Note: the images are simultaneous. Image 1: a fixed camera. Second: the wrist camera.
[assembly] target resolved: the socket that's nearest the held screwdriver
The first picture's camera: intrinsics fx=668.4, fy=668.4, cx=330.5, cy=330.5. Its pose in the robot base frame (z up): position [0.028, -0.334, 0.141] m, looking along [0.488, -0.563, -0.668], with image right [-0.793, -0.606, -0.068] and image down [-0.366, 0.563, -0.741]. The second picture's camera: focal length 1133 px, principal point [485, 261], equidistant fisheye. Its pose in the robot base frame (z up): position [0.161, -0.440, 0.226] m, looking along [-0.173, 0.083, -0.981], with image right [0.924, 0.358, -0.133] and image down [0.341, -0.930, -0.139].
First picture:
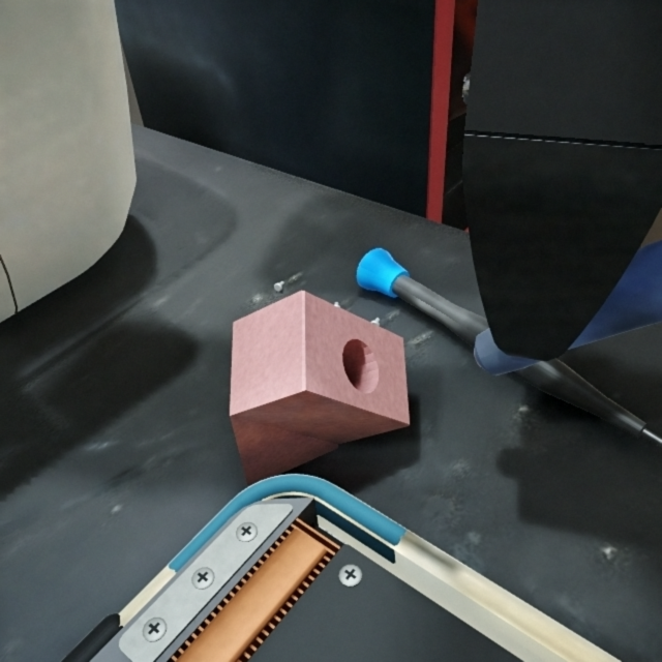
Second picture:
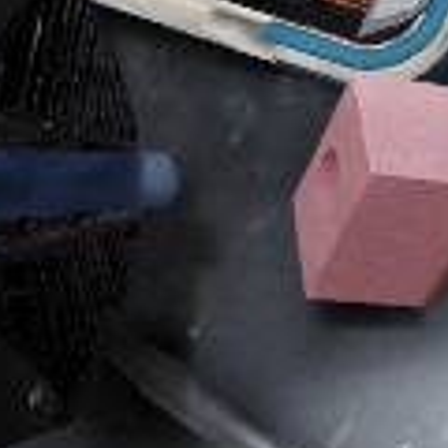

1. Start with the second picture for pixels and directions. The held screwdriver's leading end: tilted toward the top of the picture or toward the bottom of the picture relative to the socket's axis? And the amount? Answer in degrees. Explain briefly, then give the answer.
Leading end at [176, 180]
20 mm back along its center line: [68, 181]
If it were straight, that would be at [68, 168]
The difference has a component of 12.5 px toward the bottom of the picture
At about 5.67 px/mm, that's 12.5 / 5.67 = 2.2 mm
Its tail end leans asin(2.2 / 20) = 6° that way, so its leading end points toward the top of the picture
Answer: 6 degrees up
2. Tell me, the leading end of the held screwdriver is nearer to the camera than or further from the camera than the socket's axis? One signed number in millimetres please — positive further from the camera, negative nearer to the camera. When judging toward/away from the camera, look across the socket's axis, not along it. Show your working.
The second picture: leading end at [176, 180], socket at [326, 184]
The first picture: leading end at [479, 358], socket at [361, 365]
Let g be the gap along the axis, d the offset away from the second picture's camera, and s the offset downward in the second picture
s ≈ 2.3 mm
In the second picture it looks 27.3 mm out along the axis: 0.95 g + 0.31 d = 27.3
In the first picture it looks 6.7 mm across the axis (down is positive): 0.92 d - 0.38 s = 6.7
Solving: g = 26.1 mm, d = 8.2 mm
Answer: 8.2
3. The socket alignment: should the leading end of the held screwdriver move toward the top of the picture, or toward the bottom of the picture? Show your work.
Leading end at [176, 180], socket at [326, 184]
Gap along the axis ≈ 26.0 mm
Pushed straight in, it lands at [311, 195]
Its miss has a component of 12.6 px toward the bottom of the picture
Scale that way ≈ 5.41 px/mm
Offset = 12.6 / 5.41 = 2.3 mm
Answer: Up
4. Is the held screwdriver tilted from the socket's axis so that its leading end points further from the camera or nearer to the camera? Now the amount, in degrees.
3 degrees further
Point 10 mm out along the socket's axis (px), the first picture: [395, 354]
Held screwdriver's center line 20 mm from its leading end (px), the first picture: [567, 321]
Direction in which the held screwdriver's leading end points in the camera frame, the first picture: [-0.75, 0.39, 0.53]
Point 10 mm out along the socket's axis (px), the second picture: [274, 178]
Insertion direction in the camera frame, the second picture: [0.89, 0.09, 0.45]
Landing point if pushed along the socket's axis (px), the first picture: [382, 388]
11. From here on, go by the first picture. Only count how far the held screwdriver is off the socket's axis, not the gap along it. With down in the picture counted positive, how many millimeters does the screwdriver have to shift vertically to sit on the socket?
-6.5 mm
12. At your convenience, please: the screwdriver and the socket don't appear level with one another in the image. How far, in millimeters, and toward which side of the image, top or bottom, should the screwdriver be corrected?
Toward the top, 6.5 mm
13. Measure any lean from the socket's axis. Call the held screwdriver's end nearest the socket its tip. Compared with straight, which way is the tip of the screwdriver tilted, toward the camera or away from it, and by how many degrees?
Toward the camera, 5°
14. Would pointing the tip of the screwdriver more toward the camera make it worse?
Yes
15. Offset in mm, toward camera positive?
-5.4 mm
